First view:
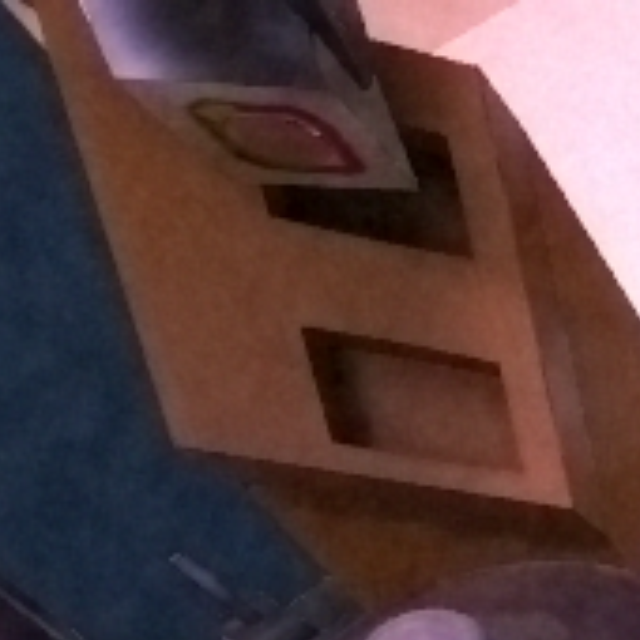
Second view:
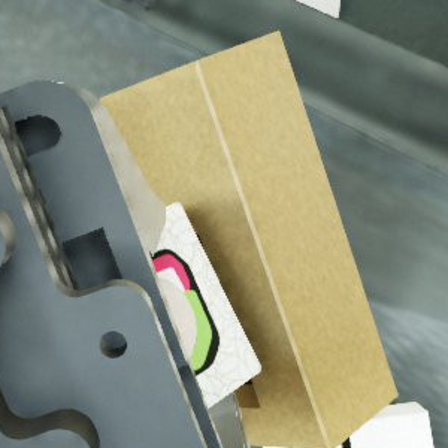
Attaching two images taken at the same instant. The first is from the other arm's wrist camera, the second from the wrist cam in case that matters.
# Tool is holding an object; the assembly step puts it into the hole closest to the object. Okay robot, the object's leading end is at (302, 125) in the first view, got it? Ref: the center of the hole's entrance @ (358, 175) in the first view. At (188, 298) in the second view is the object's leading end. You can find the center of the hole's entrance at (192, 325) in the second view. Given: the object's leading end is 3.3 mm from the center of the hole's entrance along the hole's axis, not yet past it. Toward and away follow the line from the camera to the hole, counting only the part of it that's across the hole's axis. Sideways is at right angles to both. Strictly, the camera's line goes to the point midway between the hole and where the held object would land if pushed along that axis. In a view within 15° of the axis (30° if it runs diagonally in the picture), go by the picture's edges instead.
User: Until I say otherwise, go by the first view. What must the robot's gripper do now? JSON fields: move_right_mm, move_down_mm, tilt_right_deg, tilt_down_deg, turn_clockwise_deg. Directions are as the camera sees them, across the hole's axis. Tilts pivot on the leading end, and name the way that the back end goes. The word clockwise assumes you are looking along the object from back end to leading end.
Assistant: {"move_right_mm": 6.8, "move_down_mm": 6.2, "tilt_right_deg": 0, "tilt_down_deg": 1, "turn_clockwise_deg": 10}
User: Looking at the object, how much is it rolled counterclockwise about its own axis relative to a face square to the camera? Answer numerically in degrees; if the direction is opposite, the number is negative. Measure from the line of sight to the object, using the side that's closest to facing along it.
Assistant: -33
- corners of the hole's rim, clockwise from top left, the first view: (231, 81), (446, 133), (475, 261), (269, 217)
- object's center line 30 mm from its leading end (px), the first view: (214, 35)
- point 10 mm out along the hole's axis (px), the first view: (334, 150)
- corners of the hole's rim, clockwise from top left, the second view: (126, 246), (199, 233), (262, 408), (186, 406)
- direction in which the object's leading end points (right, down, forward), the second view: [0.68, -0.39, 0.62]
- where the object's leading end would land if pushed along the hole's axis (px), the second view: (199, 292)
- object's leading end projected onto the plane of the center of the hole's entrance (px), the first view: (310, 133)
